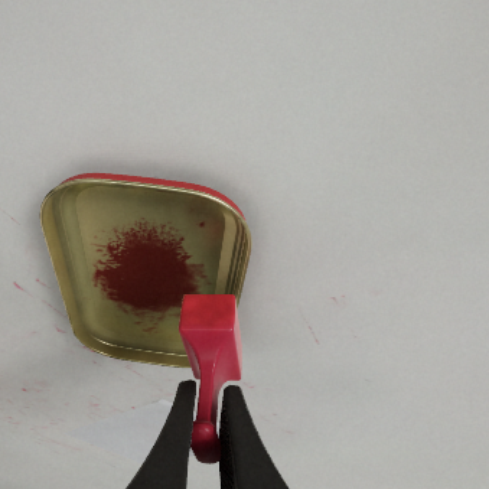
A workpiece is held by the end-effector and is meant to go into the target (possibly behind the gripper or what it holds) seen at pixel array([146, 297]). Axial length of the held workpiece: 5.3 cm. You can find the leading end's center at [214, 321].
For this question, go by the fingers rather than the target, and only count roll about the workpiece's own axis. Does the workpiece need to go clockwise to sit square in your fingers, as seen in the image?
Yes
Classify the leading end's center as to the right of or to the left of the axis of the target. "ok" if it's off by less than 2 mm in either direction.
Right
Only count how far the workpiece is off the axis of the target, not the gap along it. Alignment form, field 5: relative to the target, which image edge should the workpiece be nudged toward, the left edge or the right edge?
Left edge
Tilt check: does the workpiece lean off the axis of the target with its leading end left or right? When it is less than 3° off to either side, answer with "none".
none
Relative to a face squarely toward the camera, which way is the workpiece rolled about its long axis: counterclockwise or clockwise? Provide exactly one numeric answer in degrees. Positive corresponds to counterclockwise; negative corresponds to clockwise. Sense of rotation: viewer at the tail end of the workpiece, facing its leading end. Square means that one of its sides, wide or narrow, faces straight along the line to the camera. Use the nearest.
9.1
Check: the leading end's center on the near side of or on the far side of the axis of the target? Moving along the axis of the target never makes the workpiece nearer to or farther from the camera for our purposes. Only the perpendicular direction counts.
Near side
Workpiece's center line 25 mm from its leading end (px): [210, 377]
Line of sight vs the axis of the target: 56.0°
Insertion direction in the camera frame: [0.12, -0.67, 0.73]
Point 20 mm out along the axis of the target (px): [137, 335]
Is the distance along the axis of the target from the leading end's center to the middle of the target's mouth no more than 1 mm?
No
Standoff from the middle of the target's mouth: 10.7 mm
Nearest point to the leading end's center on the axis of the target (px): [142, 317]
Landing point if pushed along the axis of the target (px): [216, 301]
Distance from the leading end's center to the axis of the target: 32.8 mm
